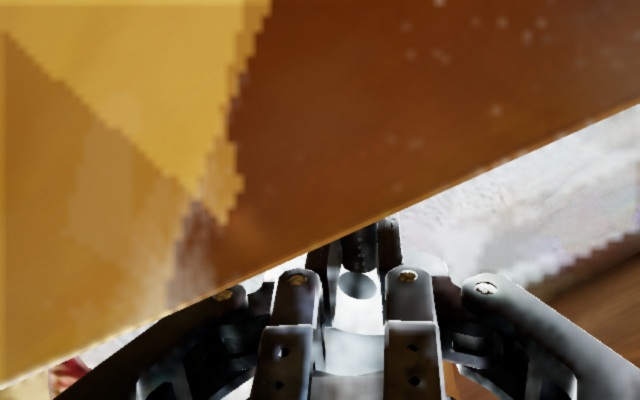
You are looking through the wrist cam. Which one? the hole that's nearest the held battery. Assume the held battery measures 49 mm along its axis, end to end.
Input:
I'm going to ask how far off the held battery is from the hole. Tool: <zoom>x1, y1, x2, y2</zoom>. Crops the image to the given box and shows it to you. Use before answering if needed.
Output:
<zoom>340, 210, 440, 310</zoom>
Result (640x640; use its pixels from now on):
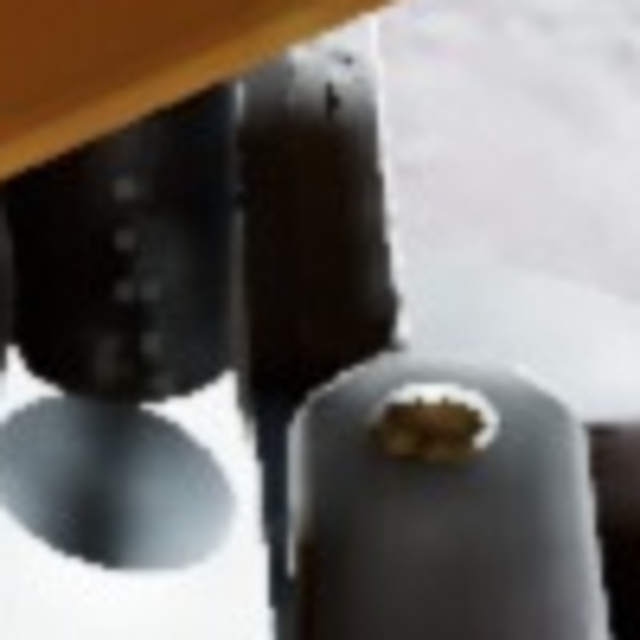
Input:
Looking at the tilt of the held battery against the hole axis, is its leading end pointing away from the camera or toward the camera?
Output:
Toward
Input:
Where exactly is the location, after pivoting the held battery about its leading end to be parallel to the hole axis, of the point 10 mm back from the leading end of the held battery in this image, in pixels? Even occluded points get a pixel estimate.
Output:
(166, 207)
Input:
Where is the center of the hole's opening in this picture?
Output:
(110, 481)
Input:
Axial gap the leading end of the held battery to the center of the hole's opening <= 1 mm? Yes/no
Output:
No
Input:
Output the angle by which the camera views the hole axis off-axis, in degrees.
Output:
54 degrees
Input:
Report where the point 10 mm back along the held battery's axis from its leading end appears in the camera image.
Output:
(119, 197)
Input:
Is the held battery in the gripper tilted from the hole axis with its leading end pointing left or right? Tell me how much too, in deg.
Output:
Right, 15 degrees
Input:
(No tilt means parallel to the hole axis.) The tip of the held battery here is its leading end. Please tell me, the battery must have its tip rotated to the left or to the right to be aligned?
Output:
To the left.
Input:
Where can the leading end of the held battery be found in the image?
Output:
(130, 362)
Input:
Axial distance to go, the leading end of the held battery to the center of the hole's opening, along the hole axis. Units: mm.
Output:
8 mm
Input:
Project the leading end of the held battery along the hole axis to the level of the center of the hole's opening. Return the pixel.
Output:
(102, 479)
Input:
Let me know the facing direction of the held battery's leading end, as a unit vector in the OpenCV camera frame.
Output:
[0.08, 0.92, 0.39]
